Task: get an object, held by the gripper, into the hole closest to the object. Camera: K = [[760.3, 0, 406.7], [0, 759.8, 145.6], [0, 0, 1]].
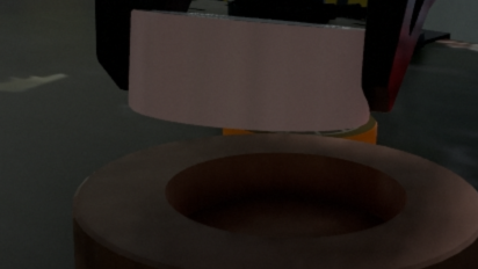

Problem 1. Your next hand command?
Swing the object's back end 7° to the near side, pivoting on its bottom. Shift the object 0.7 cm right and 0.2 cm to the near side. Then slide it straight in.
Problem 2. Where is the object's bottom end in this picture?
[252, 112]
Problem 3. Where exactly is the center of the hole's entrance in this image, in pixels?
[289, 189]
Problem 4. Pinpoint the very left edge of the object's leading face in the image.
[130, 103]
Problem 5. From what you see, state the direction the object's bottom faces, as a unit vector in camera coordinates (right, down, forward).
[-0.09, 0.98, 0.16]
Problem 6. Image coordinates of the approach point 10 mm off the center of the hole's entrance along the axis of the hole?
[291, 139]
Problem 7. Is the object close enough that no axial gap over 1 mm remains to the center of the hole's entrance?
no
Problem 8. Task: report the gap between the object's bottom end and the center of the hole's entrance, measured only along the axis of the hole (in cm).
1.4 cm
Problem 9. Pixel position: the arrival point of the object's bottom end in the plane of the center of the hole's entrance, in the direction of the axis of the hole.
[250, 183]
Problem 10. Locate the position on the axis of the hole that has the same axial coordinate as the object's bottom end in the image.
[292, 116]
